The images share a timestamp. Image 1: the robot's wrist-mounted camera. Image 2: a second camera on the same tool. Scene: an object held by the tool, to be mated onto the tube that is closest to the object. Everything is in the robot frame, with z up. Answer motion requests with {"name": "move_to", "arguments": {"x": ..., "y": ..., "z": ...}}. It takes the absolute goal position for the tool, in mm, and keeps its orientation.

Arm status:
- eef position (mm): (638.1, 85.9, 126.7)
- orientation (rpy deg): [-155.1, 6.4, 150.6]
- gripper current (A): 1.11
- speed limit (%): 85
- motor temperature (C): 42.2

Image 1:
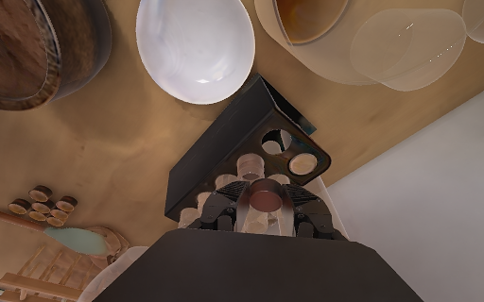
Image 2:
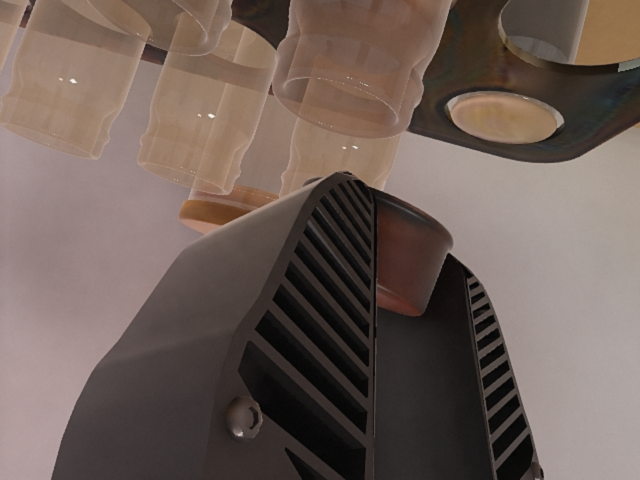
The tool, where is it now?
(638.1, 85.9, 126.7)
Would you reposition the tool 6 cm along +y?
{"name": "move_to", "arguments": {"x": 638.1, "y": 145.9, "z": 126.7}}
